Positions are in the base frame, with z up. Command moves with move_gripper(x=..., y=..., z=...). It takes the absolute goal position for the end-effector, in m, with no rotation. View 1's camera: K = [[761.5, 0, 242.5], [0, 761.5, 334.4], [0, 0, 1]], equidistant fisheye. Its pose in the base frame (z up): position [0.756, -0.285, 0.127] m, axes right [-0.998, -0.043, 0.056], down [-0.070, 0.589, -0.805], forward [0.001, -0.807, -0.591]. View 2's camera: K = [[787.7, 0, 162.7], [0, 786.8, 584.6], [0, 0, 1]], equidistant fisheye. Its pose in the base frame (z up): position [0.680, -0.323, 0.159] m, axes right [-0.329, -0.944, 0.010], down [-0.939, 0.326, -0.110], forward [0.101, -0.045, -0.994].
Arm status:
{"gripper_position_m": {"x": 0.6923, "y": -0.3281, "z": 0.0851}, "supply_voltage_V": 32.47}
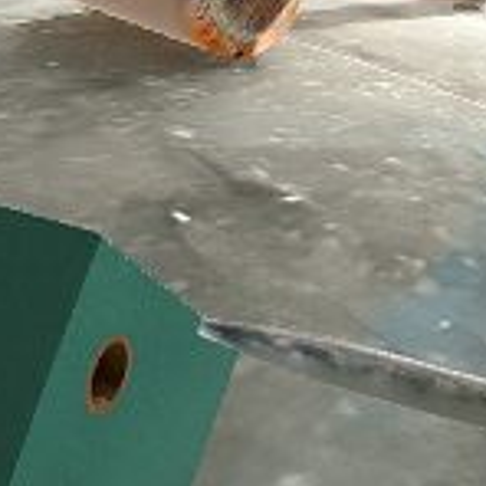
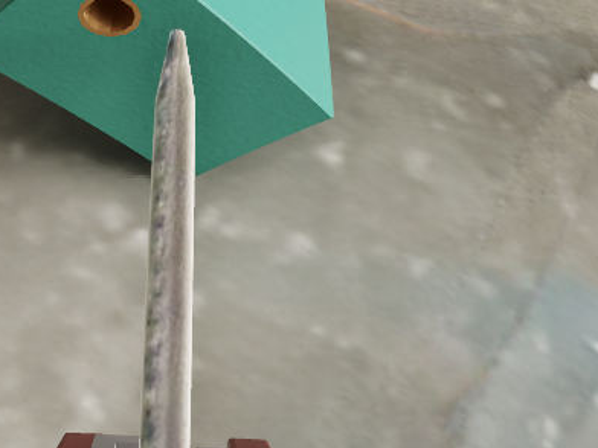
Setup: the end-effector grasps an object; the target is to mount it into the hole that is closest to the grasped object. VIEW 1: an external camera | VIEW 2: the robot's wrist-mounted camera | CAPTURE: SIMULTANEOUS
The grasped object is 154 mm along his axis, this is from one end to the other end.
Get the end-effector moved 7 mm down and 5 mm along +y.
move_gripper(x=0.6923, y=-0.3231, z=0.0781)
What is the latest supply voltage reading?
32.47 V
